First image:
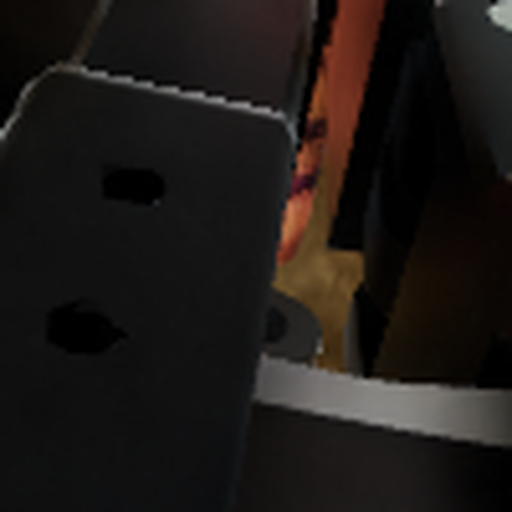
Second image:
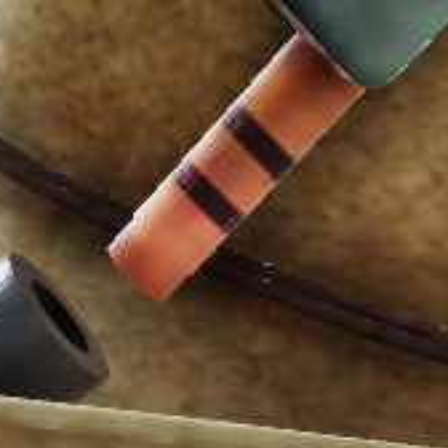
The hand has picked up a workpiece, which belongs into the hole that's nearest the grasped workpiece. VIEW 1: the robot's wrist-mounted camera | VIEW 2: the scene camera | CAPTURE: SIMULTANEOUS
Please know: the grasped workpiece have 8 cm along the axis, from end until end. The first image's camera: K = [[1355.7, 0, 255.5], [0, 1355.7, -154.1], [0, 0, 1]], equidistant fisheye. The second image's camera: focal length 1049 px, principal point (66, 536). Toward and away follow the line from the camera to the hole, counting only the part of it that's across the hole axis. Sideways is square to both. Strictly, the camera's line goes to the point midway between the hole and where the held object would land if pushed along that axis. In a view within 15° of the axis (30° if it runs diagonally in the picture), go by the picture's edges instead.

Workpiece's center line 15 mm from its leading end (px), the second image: (241, 159)
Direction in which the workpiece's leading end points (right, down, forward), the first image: [-0.18, 0.92, 0.34]
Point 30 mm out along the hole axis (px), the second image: (305, 114)
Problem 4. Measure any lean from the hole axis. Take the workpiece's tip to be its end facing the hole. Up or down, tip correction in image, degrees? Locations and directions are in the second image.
Up 8°
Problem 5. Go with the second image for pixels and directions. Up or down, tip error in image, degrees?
Down 8°
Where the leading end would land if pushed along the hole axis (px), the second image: (70, 328)
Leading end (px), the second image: (133, 277)
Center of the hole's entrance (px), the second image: (60, 316)
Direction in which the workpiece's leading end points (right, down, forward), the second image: [-0.66, 0.65, 0.38]
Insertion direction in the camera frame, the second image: [-0.76, 0.56, 0.33]
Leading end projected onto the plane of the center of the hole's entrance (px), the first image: (248, 312)
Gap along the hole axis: 8.2 mm
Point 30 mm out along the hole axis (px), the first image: (304, 59)
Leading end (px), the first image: (262, 246)
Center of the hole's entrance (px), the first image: (247, 320)
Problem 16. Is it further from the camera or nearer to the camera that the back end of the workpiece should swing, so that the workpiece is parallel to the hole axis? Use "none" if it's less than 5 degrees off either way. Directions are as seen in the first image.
Further
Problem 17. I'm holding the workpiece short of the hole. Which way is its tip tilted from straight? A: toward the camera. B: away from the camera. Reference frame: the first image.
B
